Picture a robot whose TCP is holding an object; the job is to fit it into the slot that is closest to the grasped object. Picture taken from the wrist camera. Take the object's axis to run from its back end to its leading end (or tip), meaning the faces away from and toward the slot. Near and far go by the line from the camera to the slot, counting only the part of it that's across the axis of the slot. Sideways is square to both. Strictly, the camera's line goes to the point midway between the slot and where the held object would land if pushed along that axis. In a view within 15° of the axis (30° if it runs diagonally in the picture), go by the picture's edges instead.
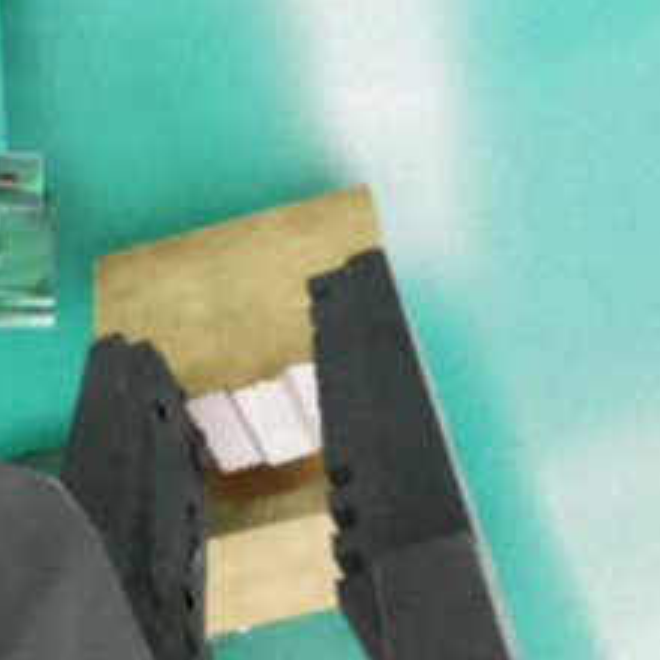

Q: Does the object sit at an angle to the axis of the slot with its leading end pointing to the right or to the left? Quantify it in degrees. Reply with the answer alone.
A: 1 degree right
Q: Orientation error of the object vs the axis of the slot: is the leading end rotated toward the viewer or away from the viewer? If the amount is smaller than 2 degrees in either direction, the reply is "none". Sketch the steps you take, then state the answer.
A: Leading end at (300, 445)
10 mm back along its center line: (263, 374)
If it were straight, that would be at (273, 389)
The difference has a component of 19.5 px away from the viewer
At about 8.31 px/mm, that's 19.5 / 8.31 = 2.3 mm
Its back end leans asin(2.3 / 10) = 13° that way, so its leading end points toward the viewer
Answer: Toward
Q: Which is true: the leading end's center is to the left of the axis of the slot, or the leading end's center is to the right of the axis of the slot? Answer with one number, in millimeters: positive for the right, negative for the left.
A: +3.6
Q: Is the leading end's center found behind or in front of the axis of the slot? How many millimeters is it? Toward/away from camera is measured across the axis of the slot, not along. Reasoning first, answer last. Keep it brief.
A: Leading end at (300, 445), slot at (270, 462)
Gap along the axis ≈ 12.5 mm
Pushed straight in, it lands at (328, 505)
Its miss has a component of 65.1 px toward the viewer
Scale that way ≈ 7.49 px/mm
Offset = 65.1 / 7.49 = 8.7 mm
Answer: 8.7 mm in front
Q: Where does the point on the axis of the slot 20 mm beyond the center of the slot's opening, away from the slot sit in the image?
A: (215, 359)
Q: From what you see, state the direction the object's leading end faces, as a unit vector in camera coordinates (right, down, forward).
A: [0.34, 0.70, 0.63]
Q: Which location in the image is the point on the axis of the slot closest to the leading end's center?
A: (237, 401)
